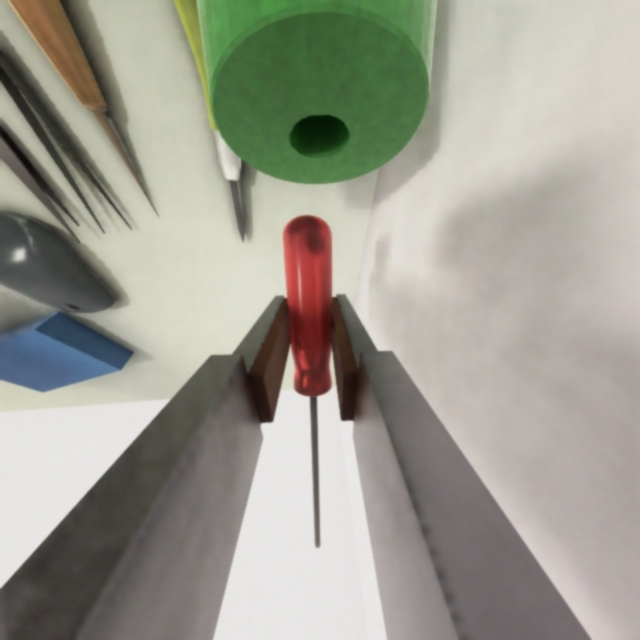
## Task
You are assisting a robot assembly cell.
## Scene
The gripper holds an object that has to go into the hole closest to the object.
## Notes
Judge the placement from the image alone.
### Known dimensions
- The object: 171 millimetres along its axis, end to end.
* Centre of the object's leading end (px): [307, 216]
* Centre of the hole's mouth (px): [319, 139]
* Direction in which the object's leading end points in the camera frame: [-0.02, -0.97, -0.23]
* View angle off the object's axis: 75 deg
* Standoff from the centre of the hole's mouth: 26 mm
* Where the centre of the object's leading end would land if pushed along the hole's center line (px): [303, 128]
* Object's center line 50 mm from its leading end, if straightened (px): [312, 348]
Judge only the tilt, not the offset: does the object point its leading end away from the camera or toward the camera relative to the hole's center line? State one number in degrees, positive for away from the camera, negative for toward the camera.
0
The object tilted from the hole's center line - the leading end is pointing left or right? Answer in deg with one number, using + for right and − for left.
+1
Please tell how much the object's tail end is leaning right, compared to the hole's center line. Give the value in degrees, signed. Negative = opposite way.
-1
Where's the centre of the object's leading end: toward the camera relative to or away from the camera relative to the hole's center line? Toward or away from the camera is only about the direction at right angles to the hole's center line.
Toward
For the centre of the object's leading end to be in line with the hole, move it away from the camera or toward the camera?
Away
